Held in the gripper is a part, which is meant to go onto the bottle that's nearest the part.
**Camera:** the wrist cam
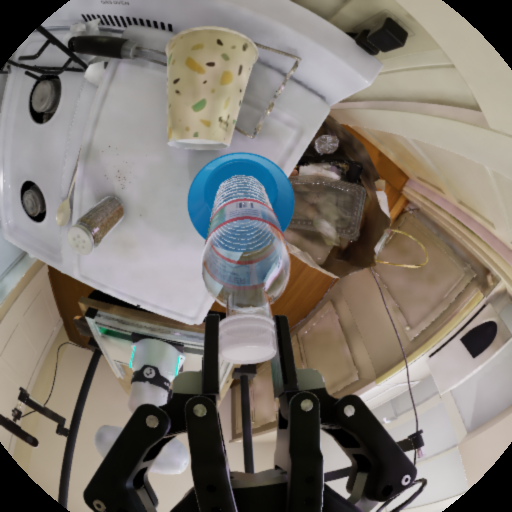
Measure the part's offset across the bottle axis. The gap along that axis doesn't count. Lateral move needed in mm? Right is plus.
2 mm
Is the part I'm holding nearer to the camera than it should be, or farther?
It's nearer than it should be.
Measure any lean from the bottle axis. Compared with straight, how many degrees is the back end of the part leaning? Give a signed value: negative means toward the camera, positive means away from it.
+9.4°
